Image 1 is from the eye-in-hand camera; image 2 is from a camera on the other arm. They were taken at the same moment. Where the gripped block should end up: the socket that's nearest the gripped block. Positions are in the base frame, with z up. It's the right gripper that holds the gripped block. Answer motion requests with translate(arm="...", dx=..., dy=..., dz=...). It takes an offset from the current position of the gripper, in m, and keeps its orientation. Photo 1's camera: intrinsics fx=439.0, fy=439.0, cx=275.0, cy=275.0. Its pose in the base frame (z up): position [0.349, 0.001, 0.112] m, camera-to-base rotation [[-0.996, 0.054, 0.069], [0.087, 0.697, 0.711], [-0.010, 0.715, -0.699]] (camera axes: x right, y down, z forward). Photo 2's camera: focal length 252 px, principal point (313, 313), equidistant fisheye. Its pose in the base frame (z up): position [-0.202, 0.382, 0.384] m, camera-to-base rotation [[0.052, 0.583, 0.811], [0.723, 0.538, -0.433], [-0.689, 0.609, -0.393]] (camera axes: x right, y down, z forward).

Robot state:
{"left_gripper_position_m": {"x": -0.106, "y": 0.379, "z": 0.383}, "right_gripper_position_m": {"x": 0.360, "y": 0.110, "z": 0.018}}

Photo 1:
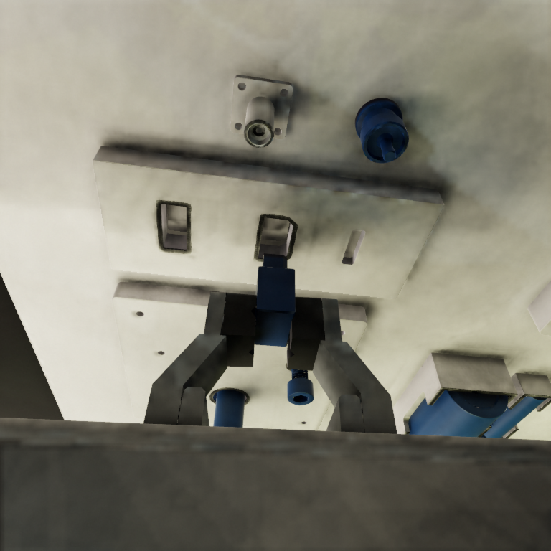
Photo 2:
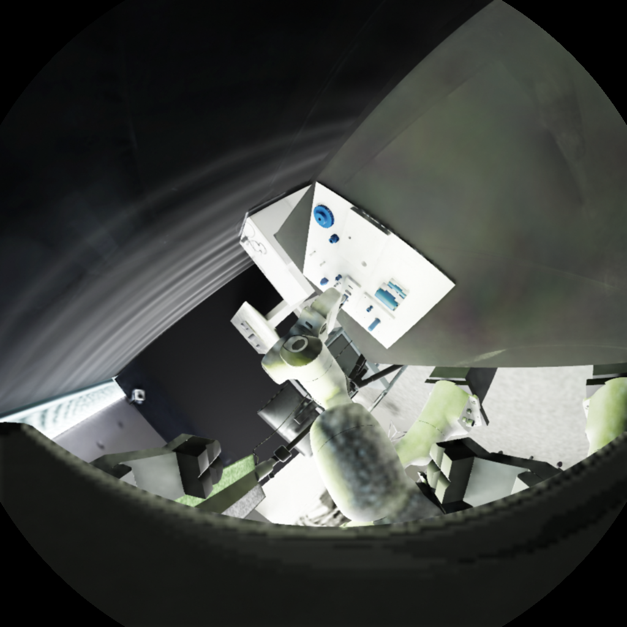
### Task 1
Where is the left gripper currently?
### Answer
{"x": -0.106, "y": 0.379, "z": 0.383}
